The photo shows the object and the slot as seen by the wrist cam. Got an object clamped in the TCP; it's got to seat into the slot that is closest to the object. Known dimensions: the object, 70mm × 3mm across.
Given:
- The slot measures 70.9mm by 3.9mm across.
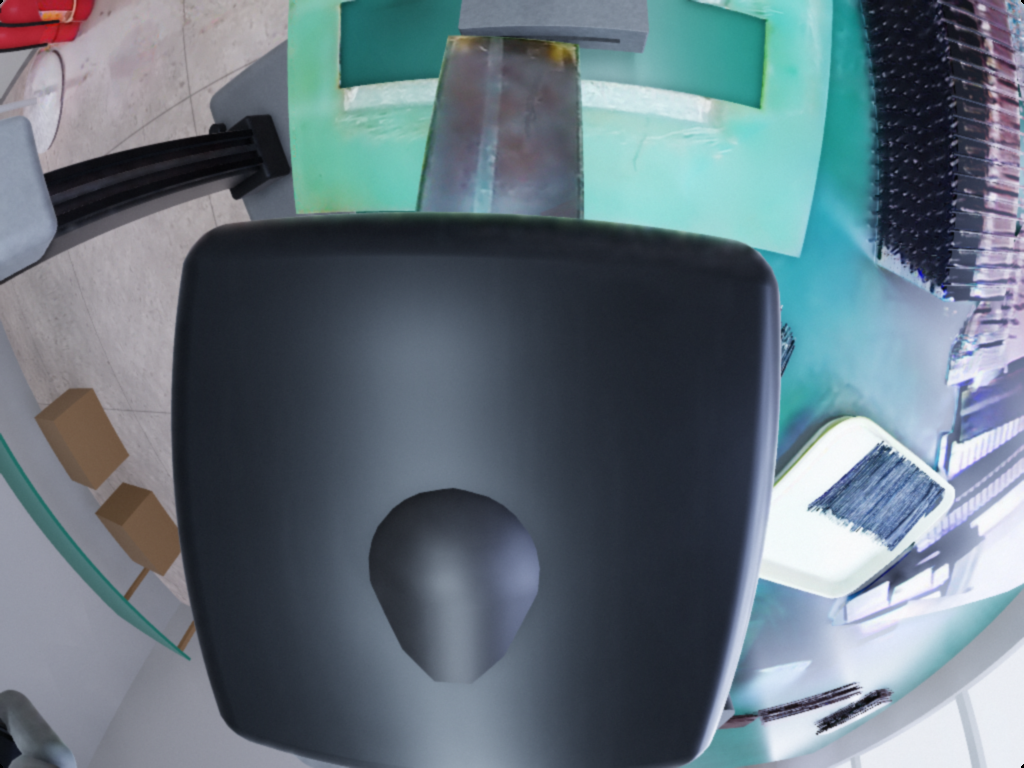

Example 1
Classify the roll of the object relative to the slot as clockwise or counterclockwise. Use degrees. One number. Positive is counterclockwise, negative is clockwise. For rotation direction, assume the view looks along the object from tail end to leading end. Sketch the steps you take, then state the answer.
Across its leading end, its midline runs from [448, 37] to [578, 46]
Matched to the slot, that would run from [449, 44] to [579, 38]
So it's rolled about 10° clockwise
Final answer: -10
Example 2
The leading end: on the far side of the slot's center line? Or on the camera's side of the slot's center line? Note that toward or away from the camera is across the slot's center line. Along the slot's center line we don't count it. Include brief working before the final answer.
Leading end at [513, 39], slot at [552, 37]
Gap along the axis ≈ 0.7 mm
Pushed straight in, it lands at [513, 38]
Its miss has a component of 3.0 px away from the camera
Scale that way ≈ 0.97 px/mm
Offset = 3.0 / 0.97 = 3.1 mm
Final answer: Far side
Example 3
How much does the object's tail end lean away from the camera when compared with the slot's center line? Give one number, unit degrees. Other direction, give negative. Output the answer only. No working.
-17
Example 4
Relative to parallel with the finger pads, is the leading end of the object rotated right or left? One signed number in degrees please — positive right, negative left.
+1
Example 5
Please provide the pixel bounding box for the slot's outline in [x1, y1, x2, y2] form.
[485, 36, 620, 43]
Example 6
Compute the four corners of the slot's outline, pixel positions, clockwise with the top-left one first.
[485, 36], [620, 39], [619, 43], [487, 40]
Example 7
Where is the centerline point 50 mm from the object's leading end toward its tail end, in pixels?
[508, 101]
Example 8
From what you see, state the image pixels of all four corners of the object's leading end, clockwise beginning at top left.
[448, 35], [579, 44], [578, 48], [448, 38]
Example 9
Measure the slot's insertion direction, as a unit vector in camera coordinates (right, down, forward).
[0.06, -0.98, -0.18]
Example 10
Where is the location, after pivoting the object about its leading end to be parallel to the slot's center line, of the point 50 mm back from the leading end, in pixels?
[508, 116]
